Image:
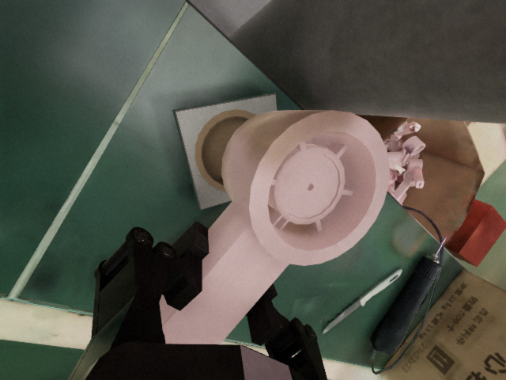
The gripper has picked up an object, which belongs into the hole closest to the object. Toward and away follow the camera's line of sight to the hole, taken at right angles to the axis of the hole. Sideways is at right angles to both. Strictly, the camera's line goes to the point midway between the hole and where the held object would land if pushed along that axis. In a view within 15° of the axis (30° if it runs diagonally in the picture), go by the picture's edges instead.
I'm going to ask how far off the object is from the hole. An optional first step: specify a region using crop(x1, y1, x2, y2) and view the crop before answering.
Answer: crop(110, 70, 350, 310)
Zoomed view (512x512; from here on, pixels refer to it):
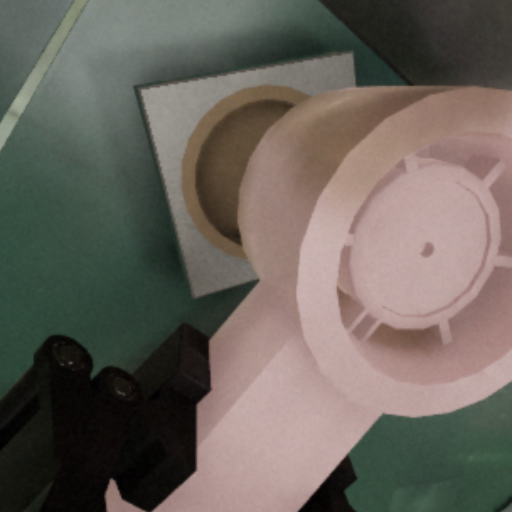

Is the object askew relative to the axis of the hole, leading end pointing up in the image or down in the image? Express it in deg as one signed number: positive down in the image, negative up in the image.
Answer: 0

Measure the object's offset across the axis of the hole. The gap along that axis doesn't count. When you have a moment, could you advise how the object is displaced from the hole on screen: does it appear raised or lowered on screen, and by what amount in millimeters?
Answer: Raised, 5 mm

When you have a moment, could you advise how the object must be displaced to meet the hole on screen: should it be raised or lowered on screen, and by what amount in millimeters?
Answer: Lowered, 5 mm

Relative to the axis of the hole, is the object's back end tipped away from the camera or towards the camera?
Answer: towards

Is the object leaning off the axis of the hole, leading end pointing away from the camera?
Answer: yes

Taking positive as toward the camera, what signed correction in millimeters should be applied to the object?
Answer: -12 mm

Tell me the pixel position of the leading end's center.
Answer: [350, 208]

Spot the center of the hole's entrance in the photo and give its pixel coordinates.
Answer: [270, 177]

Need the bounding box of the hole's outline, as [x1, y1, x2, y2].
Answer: [195, 99, 339, 249]

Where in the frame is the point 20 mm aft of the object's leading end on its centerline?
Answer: [386, 227]

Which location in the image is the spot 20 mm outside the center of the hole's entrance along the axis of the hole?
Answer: [286, 187]

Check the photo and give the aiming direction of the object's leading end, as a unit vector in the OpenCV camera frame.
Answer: [-0.32, -0.30, 0.90]

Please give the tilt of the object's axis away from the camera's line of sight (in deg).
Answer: 27

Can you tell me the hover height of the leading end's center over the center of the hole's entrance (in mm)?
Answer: 93

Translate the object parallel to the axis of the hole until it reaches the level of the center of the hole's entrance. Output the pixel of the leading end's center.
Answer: [252, 154]
